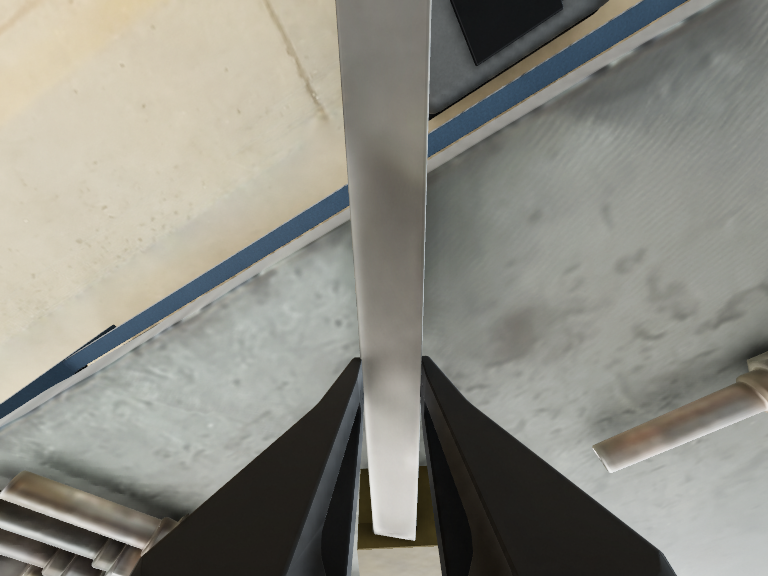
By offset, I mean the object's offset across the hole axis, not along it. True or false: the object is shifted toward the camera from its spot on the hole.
True
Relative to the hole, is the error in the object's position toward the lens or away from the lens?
Toward the lens
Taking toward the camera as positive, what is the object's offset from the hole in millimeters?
3.5 mm
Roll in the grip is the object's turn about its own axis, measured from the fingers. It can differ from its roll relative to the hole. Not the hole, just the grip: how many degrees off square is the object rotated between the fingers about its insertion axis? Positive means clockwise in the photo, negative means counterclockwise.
9°
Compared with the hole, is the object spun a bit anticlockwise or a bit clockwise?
clockwise
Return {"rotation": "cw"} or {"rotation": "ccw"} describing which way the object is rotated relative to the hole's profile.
{"rotation": "cw"}
